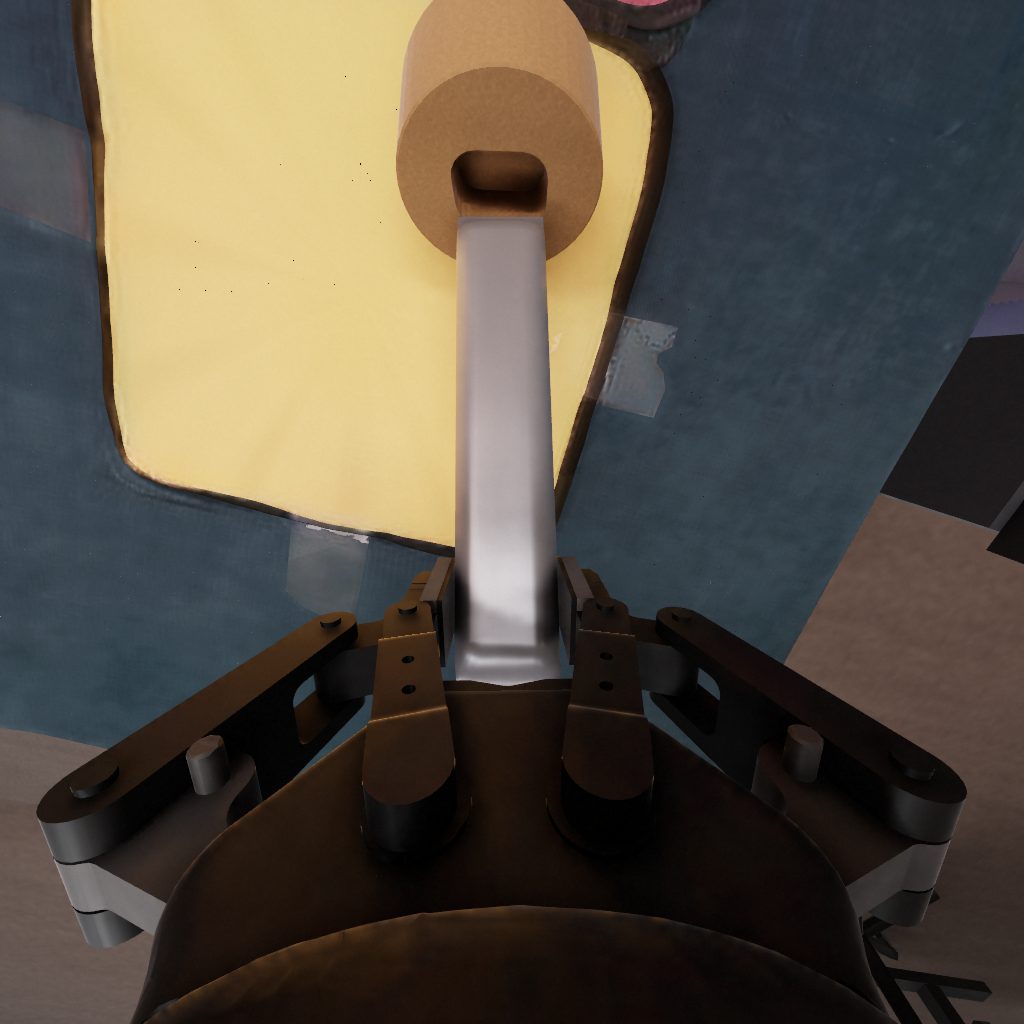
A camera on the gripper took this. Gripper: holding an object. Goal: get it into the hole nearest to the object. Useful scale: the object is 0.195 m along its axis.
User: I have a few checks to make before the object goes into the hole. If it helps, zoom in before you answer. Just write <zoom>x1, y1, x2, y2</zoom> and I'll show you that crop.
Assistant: <zoom>270, 70, 710, 510</zoom>
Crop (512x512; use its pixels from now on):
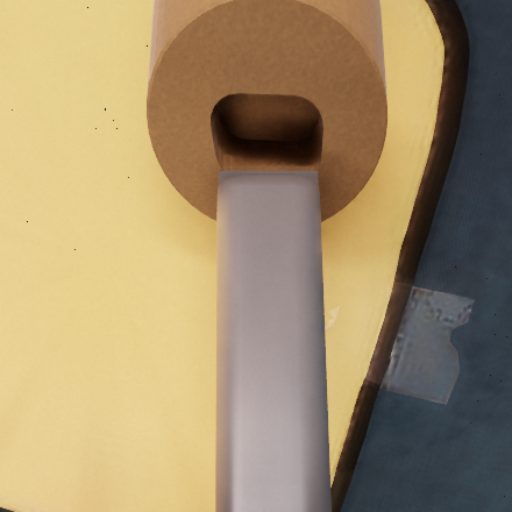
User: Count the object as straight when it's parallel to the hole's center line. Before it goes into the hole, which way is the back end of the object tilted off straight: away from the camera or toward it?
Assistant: The back end is tilted 3° away from the camera.
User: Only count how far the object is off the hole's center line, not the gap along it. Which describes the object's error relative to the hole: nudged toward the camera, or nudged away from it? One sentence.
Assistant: It's nudged away from the camera.
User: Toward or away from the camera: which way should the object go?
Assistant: Toward the camera
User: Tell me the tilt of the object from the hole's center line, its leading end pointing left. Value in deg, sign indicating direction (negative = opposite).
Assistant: 1
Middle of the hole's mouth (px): (267, 142)
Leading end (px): (268, 170)
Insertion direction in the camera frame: [0.00, -0.98, 0.22]
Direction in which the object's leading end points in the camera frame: [-0.02, -0.99, 0.16]
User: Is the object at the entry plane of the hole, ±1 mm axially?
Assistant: Yes
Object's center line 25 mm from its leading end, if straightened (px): (268, 227)
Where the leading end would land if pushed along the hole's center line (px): (268, 169)
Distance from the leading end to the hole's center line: 10.2 mm
